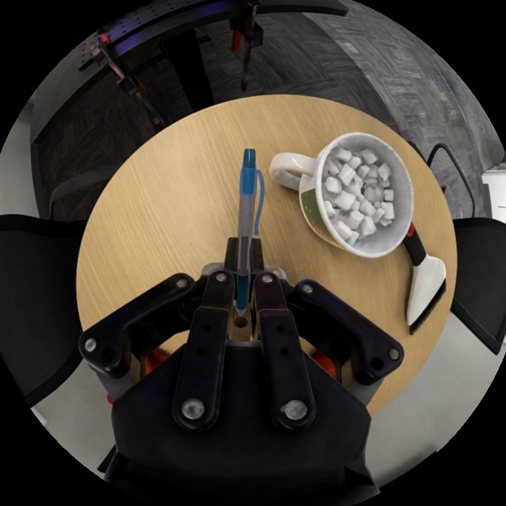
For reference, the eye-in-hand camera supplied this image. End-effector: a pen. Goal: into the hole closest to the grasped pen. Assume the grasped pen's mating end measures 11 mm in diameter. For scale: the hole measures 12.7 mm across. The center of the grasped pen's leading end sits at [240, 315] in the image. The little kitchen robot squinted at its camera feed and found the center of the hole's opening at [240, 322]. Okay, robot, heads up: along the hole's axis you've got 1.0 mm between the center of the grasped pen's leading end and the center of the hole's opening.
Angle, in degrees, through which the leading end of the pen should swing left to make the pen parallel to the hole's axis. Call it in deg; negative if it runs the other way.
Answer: 0
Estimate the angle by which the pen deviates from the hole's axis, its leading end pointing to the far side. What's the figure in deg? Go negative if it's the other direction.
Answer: 0
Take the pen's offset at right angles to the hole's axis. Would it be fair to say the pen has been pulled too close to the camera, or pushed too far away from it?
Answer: pushed
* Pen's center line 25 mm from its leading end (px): [241, 297]
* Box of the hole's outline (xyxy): [233, 316, 247, 327]
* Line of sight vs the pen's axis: 37°
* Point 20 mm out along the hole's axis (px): [241, 308]
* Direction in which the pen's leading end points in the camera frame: [-0.08, 0.83, 0.55]
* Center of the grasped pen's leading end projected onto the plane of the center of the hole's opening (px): [240, 316]
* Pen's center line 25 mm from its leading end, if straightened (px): [241, 297]
